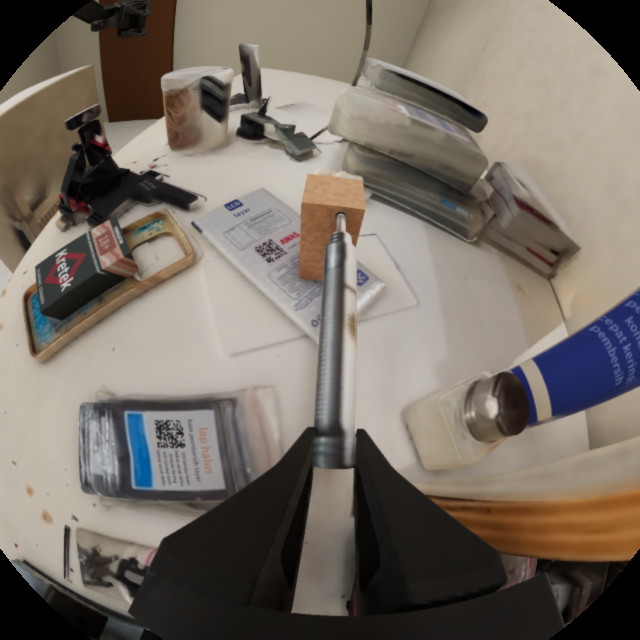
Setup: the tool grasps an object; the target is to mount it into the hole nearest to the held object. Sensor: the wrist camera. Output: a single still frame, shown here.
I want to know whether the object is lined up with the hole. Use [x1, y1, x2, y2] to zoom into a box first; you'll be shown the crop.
[280, 170, 380, 270]
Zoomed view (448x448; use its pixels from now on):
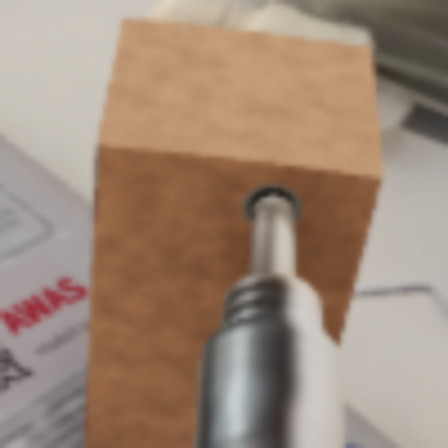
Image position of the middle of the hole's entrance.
(272, 208)
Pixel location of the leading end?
(273, 209)
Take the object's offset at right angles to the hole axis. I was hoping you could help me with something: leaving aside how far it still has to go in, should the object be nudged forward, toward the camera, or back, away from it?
back
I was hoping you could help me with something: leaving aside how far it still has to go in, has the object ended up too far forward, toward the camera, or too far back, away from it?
forward
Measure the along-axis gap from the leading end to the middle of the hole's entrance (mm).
4.6
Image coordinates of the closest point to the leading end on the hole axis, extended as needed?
(271, 228)
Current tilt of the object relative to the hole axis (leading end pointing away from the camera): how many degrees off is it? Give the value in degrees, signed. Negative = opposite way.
-6
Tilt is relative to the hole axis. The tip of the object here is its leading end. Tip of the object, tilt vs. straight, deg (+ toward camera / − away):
6°
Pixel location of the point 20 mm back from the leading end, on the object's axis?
(271, 323)
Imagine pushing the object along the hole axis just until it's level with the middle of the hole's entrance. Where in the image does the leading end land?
(273, 189)
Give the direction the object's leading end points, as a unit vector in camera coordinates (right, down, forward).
[0.06, -0.91, 0.40]
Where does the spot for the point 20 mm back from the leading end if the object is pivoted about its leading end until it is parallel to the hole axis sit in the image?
(270, 310)
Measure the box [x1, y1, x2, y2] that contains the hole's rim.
[247, 188, 297, 227]
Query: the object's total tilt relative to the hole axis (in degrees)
6
